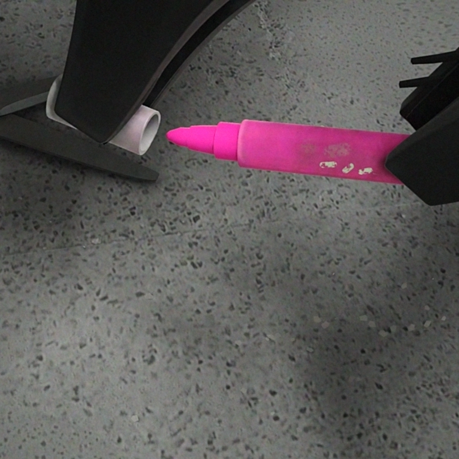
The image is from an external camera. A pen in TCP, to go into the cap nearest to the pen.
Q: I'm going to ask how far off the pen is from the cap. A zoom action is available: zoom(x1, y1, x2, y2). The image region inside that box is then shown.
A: zoom(80, 50, 240, 210)
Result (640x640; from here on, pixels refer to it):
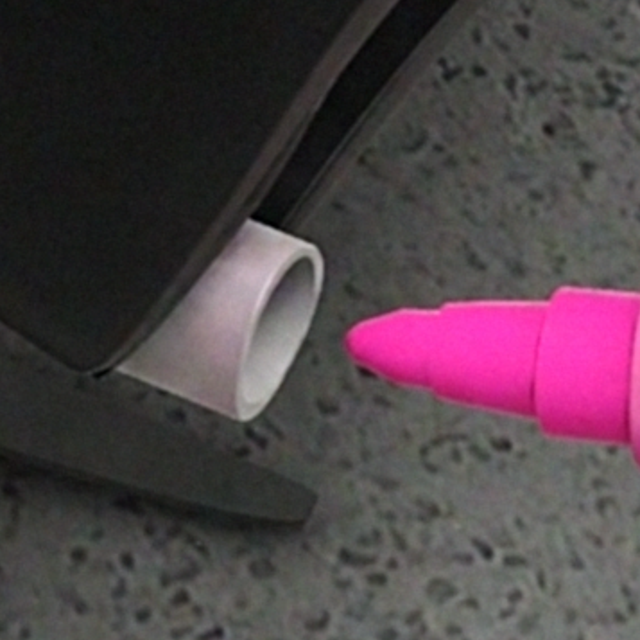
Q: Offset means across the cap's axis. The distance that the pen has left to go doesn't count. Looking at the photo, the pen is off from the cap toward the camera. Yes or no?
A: Yes
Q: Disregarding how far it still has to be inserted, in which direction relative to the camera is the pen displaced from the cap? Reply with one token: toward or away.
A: toward
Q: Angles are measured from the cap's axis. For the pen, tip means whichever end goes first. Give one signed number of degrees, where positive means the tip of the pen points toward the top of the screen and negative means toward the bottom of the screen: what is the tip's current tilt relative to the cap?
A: -16
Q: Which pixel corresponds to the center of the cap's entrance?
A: (279, 329)
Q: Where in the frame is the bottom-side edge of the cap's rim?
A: (249, 403)
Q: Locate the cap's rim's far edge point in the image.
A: (300, 338)
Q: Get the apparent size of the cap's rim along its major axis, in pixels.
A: 157 px
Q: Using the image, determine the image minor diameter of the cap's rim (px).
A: 45 px
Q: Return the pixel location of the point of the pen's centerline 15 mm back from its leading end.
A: (529, 359)
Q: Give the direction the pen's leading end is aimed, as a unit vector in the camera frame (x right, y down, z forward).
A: [-0.96, -0.11, 0.25]
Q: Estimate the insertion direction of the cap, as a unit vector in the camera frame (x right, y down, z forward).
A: [-0.90, -0.38, 0.21]
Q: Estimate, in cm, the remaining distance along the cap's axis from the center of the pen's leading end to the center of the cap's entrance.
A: 0.6 cm
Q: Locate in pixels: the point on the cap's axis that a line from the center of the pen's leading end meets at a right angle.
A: (348, 357)
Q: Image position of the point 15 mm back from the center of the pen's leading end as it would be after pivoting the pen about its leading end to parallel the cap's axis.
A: (517, 412)
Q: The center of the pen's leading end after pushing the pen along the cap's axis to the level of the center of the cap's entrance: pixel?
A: (277, 313)
